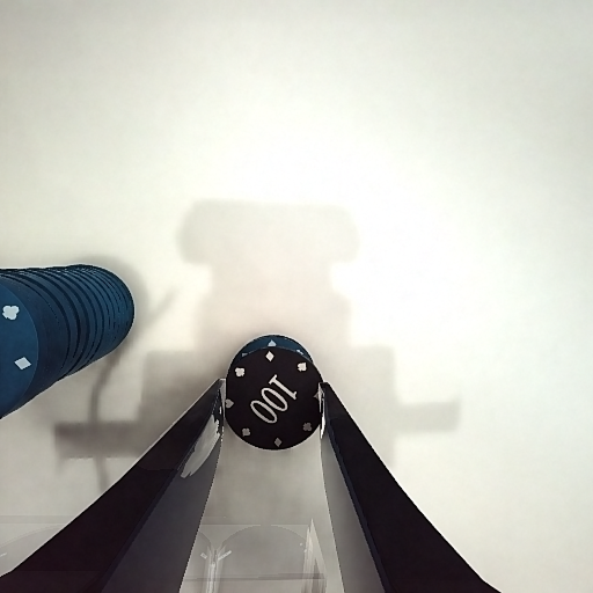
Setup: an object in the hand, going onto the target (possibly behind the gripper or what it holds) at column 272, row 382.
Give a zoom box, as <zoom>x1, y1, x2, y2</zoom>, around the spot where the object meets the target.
<zoom>170, 290, 370, 490</zoom>
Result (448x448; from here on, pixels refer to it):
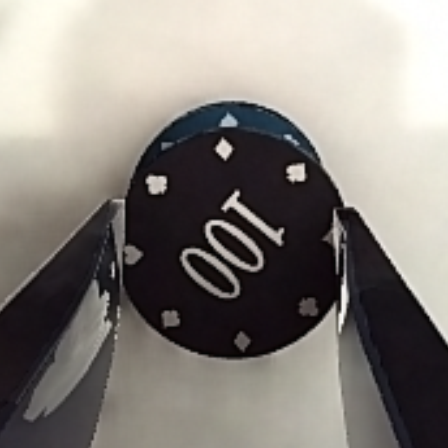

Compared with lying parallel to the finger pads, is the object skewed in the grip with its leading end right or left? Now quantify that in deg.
Unclear from this view: probably between 27.0 deg left and 7.0 deg right. A closer look or another angle would help.

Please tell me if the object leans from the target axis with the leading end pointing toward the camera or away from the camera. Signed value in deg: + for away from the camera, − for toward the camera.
-3.2

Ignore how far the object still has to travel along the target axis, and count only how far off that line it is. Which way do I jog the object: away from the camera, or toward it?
toward

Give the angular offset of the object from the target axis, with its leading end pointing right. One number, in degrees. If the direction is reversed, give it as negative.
7.8

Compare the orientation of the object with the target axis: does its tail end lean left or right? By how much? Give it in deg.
Left, 7.8 deg
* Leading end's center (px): [234, 238]
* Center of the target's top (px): [229, 206]
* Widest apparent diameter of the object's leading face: 230 px
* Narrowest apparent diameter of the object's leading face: 221 px
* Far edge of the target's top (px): [244, 306]
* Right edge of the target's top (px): [328, 188]
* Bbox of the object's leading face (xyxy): [120, 126, 349, 348]
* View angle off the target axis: 16.5 deg
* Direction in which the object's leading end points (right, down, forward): [0.00, -0.06, 1.00]
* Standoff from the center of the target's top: 15.2 mm
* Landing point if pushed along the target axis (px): [230, 211]
